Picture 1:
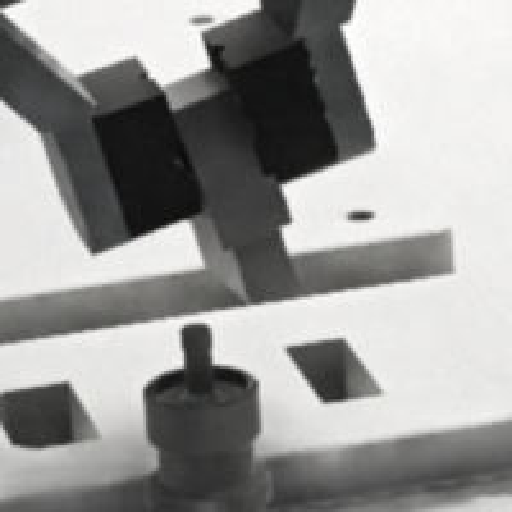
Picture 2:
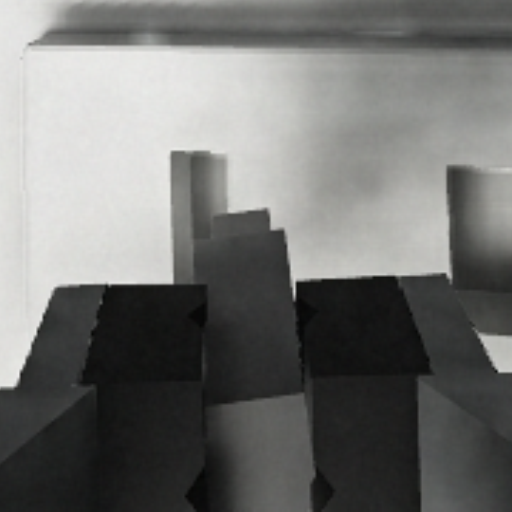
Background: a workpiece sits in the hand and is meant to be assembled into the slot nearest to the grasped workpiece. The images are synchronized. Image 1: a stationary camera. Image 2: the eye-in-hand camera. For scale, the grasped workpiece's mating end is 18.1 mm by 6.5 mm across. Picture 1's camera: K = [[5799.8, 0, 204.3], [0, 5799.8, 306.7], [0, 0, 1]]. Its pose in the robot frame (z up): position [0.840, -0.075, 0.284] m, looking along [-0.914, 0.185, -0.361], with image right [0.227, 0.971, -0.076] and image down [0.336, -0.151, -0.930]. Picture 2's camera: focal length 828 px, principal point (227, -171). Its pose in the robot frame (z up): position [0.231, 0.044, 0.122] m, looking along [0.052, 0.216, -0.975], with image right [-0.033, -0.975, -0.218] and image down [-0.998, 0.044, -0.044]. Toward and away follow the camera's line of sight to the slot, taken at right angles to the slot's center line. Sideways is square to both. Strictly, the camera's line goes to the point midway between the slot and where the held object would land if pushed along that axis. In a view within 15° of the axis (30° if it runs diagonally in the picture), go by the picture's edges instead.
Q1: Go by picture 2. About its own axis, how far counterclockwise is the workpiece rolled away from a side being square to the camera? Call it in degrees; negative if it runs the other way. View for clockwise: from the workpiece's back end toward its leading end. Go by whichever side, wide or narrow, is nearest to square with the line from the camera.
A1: 5.3
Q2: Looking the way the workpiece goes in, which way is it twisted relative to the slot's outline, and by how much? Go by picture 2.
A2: Counterclockwise, 5.7°
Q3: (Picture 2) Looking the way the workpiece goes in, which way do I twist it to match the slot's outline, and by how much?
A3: Clockwise, 5.7°
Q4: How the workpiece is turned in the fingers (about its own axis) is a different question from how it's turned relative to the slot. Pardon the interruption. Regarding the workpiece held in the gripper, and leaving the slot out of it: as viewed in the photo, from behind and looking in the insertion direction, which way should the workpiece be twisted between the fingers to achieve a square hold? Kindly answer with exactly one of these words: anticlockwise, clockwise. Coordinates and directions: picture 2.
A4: clockwise
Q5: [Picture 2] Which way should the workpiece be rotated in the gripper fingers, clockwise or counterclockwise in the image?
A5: Clockwise
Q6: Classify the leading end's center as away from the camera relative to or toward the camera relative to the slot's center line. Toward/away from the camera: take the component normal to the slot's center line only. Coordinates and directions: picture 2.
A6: Toward
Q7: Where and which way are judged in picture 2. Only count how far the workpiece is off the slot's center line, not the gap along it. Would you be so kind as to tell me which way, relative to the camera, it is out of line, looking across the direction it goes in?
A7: Toward the camera
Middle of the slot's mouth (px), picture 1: (333, 369)
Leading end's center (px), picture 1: (250, 275)
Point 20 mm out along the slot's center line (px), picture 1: (322, 220)
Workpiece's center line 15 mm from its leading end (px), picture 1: (216, 167)
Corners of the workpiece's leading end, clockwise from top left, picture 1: (204, 265), (250, 246), (298, 285), (250, 305)
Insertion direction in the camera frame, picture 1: [0.08, 0.93, 0.36]
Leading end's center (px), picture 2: (251, 292)
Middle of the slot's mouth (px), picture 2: (200, 231)
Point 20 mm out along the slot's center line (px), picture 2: (154, 311)
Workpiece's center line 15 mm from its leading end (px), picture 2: (254, 376)
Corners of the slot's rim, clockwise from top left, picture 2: (169, 150), (227, 153), (232, 314), (173, 309)
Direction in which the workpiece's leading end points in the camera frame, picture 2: [0.00, 0.03, 1.00]
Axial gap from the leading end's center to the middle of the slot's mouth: 14.1 mm
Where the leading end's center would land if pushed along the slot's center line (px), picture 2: (271, 237)
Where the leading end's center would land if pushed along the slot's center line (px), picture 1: (259, 381)
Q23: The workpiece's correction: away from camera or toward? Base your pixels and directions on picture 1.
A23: Away from the camera.
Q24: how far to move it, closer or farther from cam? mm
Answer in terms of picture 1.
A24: farther, 1.8 mm
